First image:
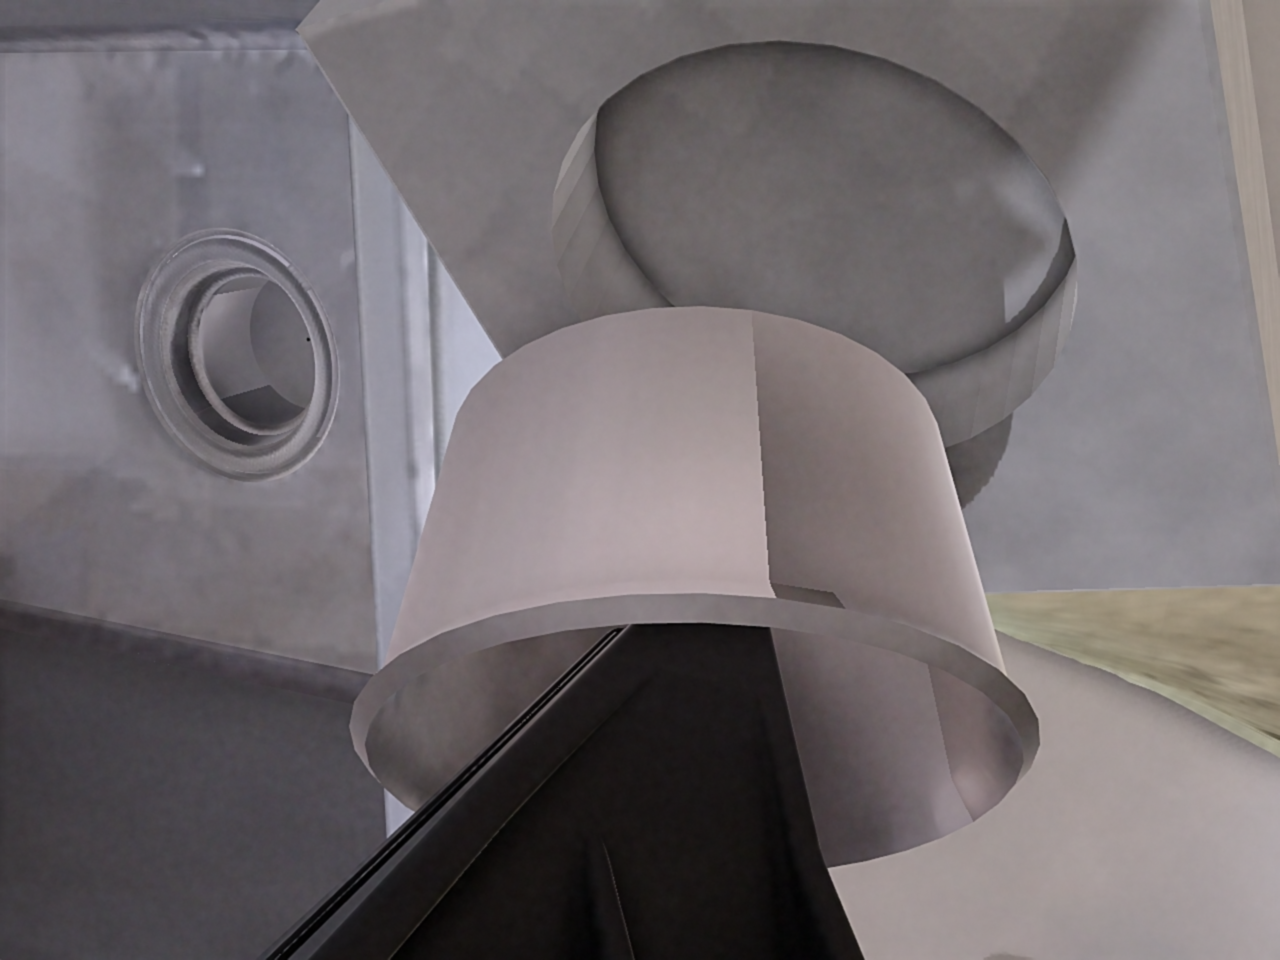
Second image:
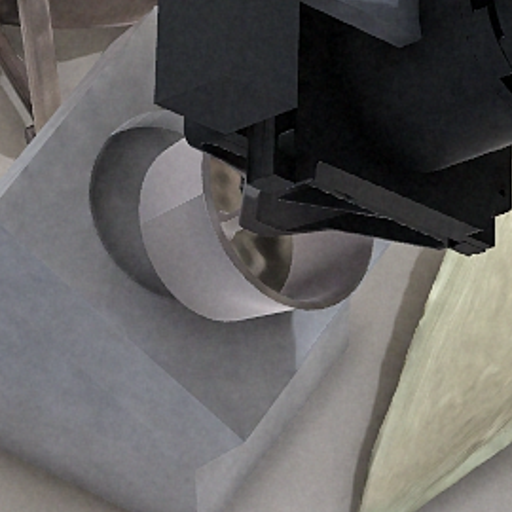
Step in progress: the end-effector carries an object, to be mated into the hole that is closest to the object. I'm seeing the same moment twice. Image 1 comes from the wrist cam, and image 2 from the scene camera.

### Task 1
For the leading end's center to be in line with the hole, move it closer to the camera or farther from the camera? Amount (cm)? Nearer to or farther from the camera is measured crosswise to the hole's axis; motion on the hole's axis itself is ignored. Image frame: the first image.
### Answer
1.37 cm closer
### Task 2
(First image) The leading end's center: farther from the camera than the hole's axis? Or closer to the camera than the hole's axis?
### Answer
Farther
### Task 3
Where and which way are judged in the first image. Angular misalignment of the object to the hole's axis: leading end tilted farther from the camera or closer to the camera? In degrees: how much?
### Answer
4 deg closer
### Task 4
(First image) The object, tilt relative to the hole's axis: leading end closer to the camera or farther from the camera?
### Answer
Closer
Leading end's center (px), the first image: x=693, y=468
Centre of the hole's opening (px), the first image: x=801, y=280
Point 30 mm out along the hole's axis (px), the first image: x=739, y=467
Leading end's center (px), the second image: x=211, y=231
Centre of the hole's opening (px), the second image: x=182, y=205
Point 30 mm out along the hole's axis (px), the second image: x=223, y=176
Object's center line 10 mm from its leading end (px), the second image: x=233, y=222
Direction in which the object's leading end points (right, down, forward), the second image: [-0.63, 0.27, 0.73]
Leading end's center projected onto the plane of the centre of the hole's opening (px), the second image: x=183, y=250
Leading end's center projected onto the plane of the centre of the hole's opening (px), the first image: x=737, y=347
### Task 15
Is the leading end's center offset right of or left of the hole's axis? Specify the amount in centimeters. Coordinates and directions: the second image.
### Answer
0.01 cm right
